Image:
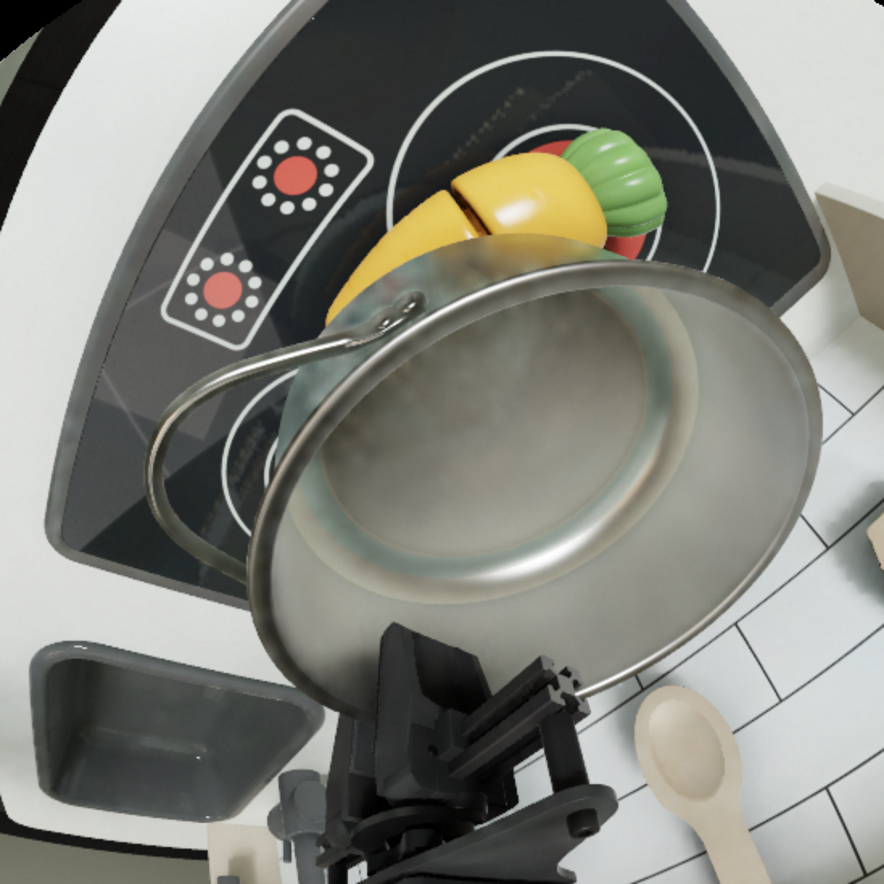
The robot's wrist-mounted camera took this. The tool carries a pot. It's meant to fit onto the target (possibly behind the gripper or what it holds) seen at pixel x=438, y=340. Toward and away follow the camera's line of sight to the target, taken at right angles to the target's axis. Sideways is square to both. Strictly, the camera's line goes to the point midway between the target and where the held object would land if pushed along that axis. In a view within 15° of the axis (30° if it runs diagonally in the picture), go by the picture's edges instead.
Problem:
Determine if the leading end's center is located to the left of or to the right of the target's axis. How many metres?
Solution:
right, 0.0002 m
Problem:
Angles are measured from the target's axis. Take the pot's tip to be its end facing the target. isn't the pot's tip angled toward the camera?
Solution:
yes
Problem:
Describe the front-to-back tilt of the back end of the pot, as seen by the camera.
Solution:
Leaning away from the camera
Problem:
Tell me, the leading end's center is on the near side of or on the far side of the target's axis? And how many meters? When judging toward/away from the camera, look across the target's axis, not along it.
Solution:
far side, 0.0140 m
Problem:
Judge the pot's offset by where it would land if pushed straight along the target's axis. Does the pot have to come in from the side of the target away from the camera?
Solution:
Yes
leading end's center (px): (495, 434)
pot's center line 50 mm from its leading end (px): (575, 573)
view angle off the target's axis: 24.1°
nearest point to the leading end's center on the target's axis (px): (471, 395)
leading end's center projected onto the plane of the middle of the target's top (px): (459, 373)
